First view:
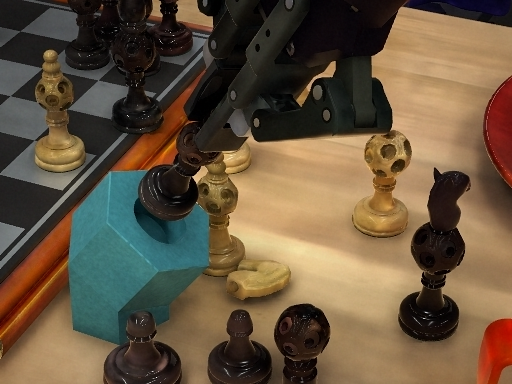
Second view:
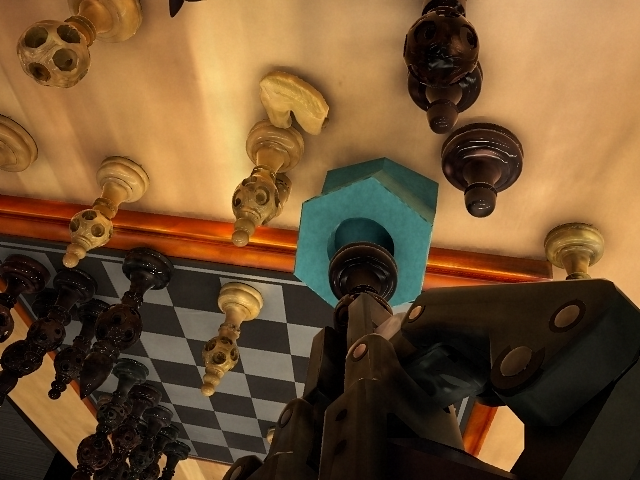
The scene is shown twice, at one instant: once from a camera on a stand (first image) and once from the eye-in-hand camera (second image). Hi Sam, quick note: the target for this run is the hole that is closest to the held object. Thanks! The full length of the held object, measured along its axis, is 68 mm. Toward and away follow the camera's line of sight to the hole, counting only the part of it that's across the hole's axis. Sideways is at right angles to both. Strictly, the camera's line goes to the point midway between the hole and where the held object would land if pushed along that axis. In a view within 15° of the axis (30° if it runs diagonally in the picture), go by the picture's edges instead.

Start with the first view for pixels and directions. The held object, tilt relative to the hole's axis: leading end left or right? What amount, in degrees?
right, 7 deg
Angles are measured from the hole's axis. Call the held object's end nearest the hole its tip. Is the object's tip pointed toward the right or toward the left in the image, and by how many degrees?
Toward the right, 7°
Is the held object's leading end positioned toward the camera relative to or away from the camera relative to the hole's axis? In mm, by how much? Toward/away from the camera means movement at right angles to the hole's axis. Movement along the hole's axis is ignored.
toward, 4.4 mm
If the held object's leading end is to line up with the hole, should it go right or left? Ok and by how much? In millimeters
right, 5.2 mm
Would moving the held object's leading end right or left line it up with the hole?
right
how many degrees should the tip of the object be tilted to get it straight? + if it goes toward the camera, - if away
+10°
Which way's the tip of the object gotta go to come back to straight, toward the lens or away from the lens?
Toward
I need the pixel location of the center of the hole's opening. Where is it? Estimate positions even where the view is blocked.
(160, 218)
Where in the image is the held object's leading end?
(165, 196)
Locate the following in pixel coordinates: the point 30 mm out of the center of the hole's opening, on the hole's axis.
(194, 182)
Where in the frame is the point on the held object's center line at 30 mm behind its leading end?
(188, 160)
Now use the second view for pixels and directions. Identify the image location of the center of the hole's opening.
(360, 250)
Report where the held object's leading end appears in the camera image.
(362, 272)
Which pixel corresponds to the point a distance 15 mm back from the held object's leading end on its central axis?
(363, 288)
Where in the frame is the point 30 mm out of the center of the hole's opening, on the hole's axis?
(347, 267)
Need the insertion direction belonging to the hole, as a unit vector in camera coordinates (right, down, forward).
[0.23, -0.19, 0.95]
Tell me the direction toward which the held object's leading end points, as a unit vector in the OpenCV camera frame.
[0.07, -0.34, 0.94]
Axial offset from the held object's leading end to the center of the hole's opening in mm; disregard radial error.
15.3 mm
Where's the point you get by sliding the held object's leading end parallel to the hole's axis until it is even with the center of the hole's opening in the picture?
(368, 264)
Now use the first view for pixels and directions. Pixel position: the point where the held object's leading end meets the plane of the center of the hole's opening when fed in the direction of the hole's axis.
(148, 215)
